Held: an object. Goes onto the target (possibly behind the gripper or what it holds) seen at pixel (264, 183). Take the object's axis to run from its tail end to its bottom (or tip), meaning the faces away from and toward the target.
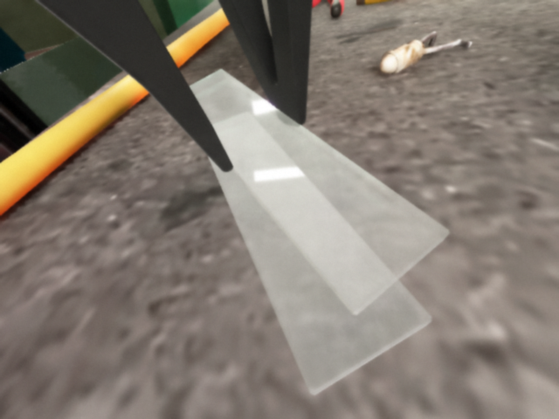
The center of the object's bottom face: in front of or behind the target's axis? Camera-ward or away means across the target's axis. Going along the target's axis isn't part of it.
behind
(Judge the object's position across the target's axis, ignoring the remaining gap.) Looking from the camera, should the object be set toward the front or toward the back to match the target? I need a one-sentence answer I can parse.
It should be set toward the front.
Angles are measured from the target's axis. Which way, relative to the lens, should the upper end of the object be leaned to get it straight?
Away from the lens
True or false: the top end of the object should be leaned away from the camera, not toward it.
True
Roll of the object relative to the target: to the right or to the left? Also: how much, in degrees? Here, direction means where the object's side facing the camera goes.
right, 9°
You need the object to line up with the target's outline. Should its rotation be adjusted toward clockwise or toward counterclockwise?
It should be adjusted toward clockwise.
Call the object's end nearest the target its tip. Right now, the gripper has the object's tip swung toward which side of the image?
Right
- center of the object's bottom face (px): [263, 148]
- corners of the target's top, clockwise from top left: [195, 129], [249, 110], [437, 319], [310, 399]
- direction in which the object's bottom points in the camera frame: [0.19, 0.53, 0.83]
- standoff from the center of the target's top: 7.8 mm
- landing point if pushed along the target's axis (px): [267, 165]
